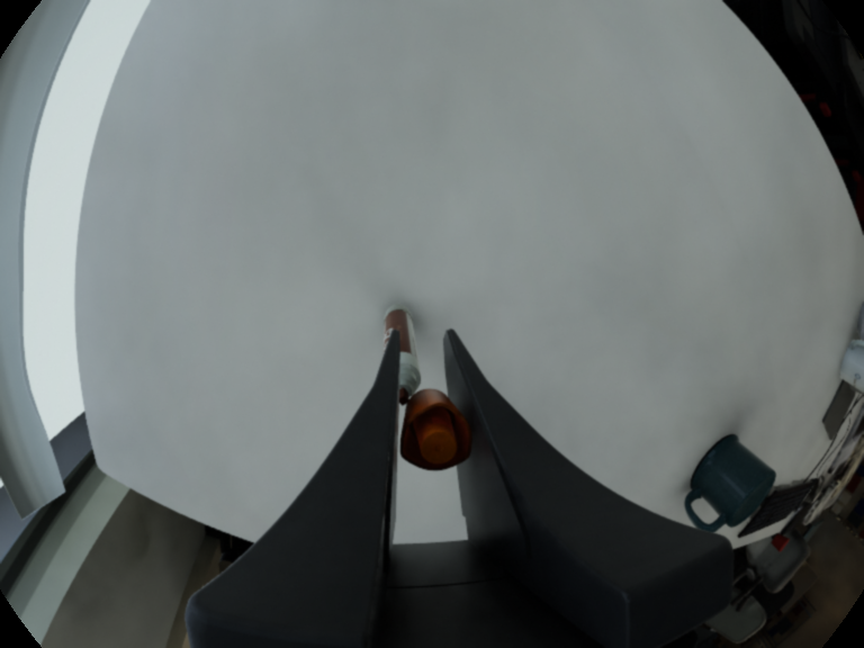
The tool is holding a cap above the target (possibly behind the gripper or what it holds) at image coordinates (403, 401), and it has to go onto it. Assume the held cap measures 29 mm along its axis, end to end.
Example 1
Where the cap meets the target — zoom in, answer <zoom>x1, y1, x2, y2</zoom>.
<zoom>340, 330, 510, 500</zoom>
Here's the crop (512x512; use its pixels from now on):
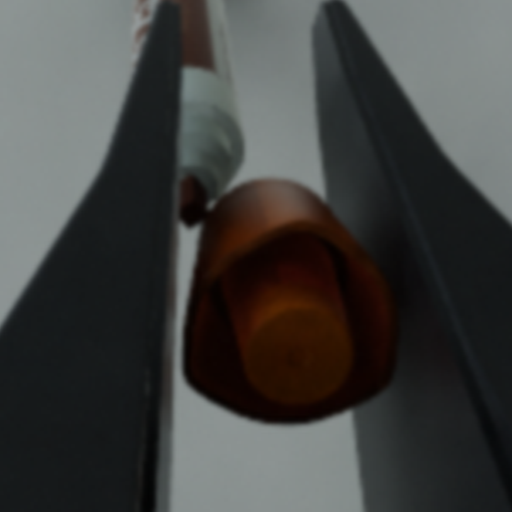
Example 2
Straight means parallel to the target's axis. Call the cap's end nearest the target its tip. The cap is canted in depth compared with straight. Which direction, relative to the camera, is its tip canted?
Away from the camera
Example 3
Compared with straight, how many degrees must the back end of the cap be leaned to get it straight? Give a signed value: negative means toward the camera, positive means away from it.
+14°
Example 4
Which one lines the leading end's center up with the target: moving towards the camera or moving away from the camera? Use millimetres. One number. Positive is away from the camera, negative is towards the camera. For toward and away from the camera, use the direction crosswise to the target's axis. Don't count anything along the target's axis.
9.6
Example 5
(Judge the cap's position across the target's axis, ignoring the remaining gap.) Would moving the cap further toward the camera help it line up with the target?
No
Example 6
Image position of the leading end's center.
(269, 245)
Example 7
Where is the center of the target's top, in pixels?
(191, 215)
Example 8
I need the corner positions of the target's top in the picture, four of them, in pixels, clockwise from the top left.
(172, 214), (193, 198), (211, 216), (190, 232)
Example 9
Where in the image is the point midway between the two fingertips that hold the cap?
(242, 13)
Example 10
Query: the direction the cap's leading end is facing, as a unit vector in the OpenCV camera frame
[-0.09, -0.08, 0.99]
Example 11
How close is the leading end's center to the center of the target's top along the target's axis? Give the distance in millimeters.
24.1 mm
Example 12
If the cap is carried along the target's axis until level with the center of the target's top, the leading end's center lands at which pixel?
(249, 143)
